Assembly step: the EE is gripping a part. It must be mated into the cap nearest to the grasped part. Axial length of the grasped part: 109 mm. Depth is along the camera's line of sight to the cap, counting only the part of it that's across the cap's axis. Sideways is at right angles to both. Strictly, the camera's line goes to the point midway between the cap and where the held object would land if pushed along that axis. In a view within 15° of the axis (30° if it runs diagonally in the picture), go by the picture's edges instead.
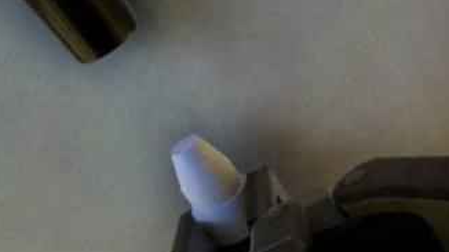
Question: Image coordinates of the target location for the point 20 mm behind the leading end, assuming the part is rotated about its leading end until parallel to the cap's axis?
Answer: (224, 199)
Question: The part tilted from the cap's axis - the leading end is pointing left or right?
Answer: Right
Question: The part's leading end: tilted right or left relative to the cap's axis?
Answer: Right
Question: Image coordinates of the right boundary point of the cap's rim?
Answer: (134, 22)
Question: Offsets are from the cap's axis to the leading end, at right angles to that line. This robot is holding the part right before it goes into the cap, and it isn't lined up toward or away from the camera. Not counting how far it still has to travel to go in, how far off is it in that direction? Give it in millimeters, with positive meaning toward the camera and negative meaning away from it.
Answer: +3.2 mm
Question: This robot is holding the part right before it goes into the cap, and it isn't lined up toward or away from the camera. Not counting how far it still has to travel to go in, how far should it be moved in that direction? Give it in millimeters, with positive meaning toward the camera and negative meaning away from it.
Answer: -3.2 mm
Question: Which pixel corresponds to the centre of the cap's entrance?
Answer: (108, 41)
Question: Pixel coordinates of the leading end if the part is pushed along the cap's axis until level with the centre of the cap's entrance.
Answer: (110, 44)
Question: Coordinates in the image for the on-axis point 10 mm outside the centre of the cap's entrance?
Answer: (133, 75)
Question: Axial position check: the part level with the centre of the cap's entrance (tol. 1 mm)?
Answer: No
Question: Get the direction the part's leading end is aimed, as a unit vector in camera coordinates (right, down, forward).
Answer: [-0.50, -0.75, -0.43]
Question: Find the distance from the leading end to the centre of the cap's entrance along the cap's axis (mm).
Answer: 31.2
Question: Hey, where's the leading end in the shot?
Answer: (184, 144)
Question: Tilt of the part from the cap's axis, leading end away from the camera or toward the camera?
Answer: Away
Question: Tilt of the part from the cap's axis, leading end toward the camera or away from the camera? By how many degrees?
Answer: 6° away
